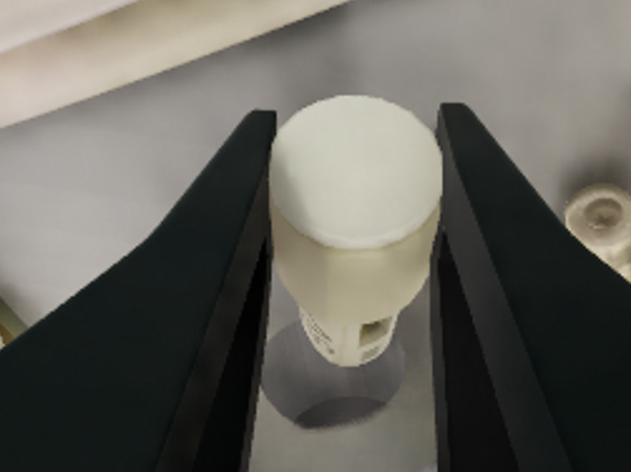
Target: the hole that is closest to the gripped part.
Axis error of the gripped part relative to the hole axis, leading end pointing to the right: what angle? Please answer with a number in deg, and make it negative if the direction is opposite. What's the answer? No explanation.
-5
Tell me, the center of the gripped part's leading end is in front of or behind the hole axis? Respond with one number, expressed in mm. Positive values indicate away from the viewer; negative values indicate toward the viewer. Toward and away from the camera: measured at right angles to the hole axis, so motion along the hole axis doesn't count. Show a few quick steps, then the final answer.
Leading end at (344, 322), hole at (328, 368)
Gap along the axis ≈ 8.2 mm
Pushed straight in, it lands at (351, 356)
Its miss has a component of 7.5 px away from the viewer
Scale that way ≈ 5.11 px/mm
Offset = 7.5 / 5.11 = 1.5 mm
=> +1.5
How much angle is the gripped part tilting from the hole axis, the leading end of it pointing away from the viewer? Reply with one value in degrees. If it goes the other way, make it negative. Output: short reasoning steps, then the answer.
If it were straight, the gripped part would be seen about 41° from end-on
It's seen about 22° from end-on
Its back end leans 41 - 22 = 19° toward the viewer, so its leading end points away from the viewer
=> +19
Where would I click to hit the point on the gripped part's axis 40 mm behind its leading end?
(354, 185)
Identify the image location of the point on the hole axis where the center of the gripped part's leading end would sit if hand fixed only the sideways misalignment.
(320, 334)
